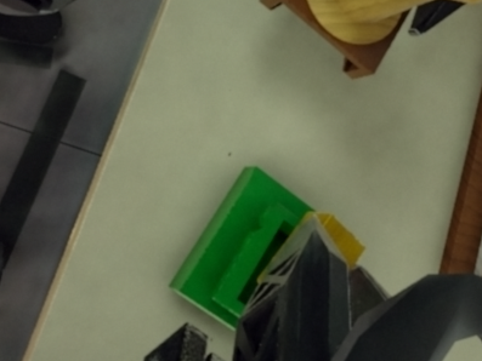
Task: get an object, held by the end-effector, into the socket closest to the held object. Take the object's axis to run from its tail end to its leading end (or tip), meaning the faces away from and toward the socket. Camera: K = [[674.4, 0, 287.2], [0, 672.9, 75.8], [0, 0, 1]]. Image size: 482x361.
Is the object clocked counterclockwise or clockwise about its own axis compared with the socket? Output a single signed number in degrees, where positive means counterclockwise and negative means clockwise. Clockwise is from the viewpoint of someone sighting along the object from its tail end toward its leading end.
-8

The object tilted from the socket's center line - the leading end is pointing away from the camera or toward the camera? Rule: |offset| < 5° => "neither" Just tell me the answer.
neither

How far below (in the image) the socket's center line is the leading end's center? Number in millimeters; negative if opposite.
-4.6

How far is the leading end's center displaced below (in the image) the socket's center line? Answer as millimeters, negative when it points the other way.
-4.6

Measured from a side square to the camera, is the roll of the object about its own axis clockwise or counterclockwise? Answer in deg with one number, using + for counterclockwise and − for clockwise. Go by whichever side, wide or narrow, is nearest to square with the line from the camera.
-28

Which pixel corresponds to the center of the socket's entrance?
[282, 273]

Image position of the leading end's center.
[300, 261]

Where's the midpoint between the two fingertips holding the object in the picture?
[325, 249]

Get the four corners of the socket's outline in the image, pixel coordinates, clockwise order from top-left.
[283, 218], [325, 249], [281, 330], [235, 299]

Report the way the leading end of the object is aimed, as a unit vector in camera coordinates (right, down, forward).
[-0.45, 0.14, 0.88]

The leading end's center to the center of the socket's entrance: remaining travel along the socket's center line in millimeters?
7.7 mm
